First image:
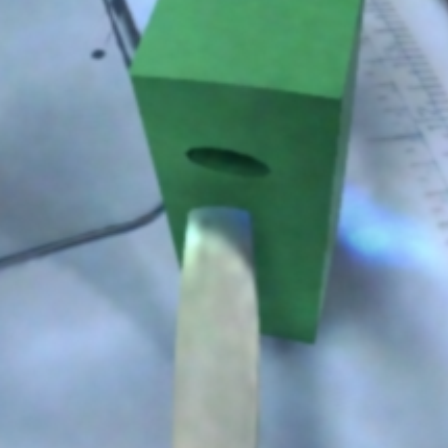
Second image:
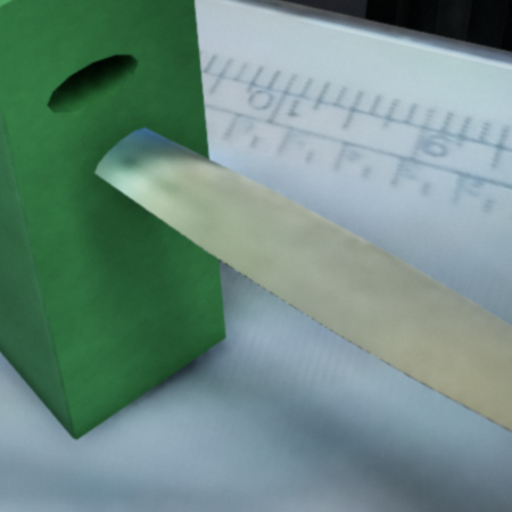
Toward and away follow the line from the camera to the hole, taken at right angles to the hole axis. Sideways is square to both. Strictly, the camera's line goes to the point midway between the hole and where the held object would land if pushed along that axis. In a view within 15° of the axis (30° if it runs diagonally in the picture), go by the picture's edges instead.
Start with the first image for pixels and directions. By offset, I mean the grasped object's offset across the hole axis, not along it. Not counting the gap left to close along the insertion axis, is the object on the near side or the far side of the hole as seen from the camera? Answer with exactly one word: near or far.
far

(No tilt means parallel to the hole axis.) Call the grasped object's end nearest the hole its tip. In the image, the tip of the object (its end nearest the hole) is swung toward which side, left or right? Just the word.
left
